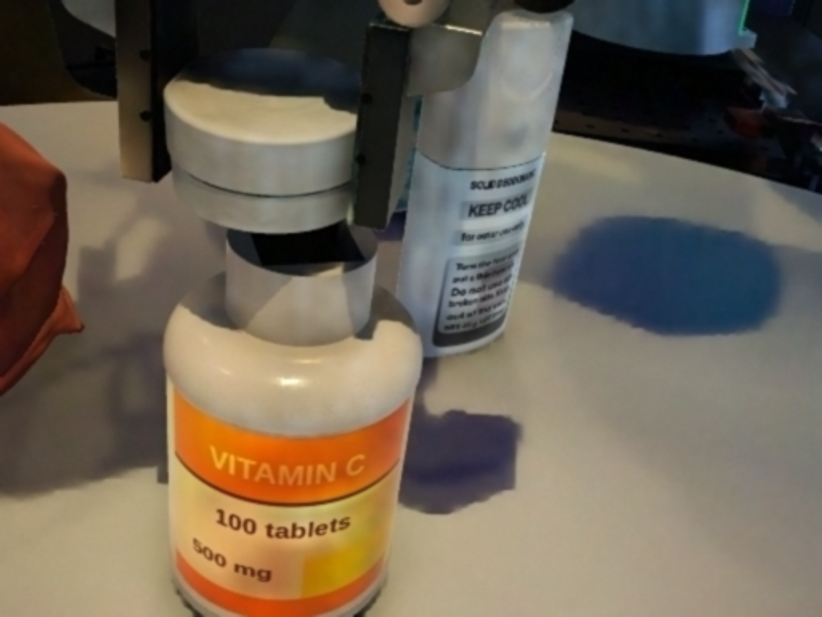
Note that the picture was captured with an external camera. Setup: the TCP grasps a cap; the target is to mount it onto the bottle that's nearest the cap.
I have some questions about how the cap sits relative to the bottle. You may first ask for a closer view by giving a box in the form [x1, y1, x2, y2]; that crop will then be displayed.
[120, 40, 470, 390]
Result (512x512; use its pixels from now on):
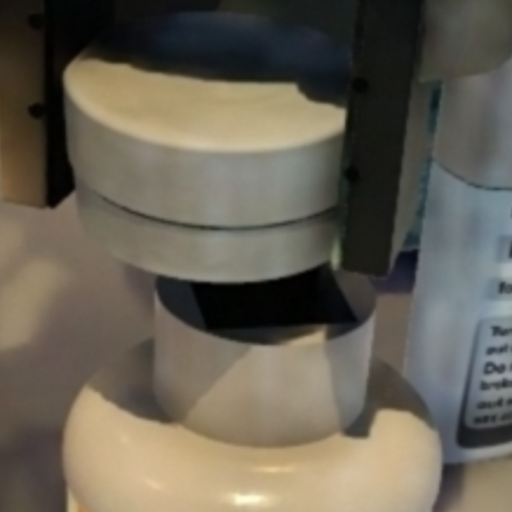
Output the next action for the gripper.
Swing the cap's back end 5.6° to the far side, pivoting on its leading end. Shift the cap 0.68 cm right. Then push it straight on.
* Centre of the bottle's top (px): (267, 289)
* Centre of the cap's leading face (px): (222, 203)
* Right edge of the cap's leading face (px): (363, 210)
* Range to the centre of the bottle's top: 18.9 cm
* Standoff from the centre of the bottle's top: 1.29 cm
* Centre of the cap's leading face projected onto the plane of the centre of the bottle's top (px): (218, 287)
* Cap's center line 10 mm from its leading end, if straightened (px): (226, 133)
